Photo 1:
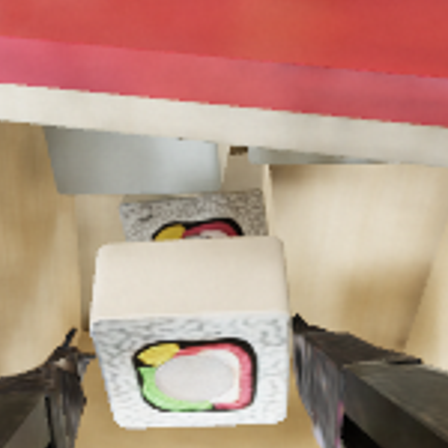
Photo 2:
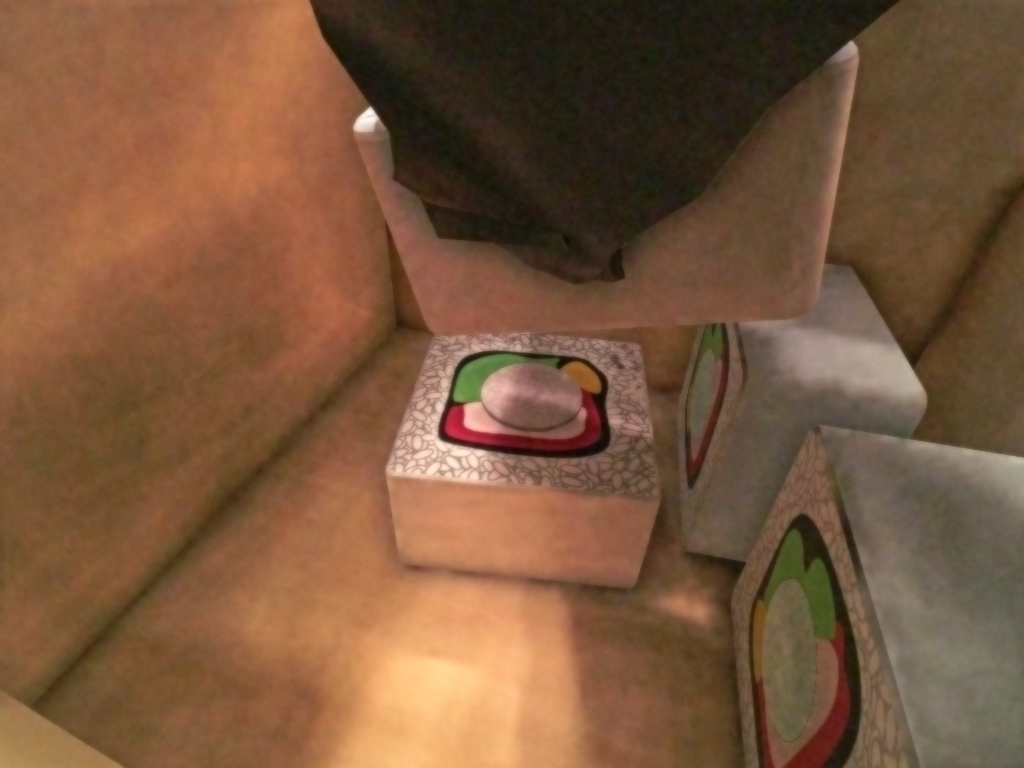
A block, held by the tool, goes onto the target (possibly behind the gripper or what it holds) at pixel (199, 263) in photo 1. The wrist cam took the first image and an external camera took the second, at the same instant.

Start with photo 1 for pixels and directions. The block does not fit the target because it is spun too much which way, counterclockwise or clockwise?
clockwise
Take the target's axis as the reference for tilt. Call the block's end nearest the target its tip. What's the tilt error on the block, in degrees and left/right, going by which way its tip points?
9° left
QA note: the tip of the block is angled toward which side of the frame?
Left
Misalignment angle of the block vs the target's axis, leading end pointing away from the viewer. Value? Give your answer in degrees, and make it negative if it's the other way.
-12
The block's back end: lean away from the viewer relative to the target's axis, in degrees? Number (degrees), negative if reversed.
+12
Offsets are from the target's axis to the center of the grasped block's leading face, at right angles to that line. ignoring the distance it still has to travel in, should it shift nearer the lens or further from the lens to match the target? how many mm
further from the lens, 9.8 mm
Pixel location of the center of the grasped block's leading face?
x=195, y=296
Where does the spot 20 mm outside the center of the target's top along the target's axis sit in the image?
x=190, y=310
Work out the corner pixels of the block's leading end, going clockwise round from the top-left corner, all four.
x=95, y=239, x=284, y=229, x=279, y=344, x=122, y=350
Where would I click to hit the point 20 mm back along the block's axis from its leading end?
x=195, y=371
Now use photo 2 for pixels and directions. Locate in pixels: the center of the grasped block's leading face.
x=616, y=240
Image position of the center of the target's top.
x=530, y=392
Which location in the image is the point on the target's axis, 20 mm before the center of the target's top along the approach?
x=538, y=275
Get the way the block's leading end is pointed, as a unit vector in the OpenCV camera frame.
[0.22, 0.73, 0.65]
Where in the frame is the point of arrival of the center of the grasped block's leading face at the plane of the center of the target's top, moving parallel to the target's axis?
x=589, y=413
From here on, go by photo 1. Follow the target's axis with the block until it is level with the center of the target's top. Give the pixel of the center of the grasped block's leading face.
x=208, y=231
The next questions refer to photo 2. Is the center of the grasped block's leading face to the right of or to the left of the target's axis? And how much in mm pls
Right, 9.2 mm
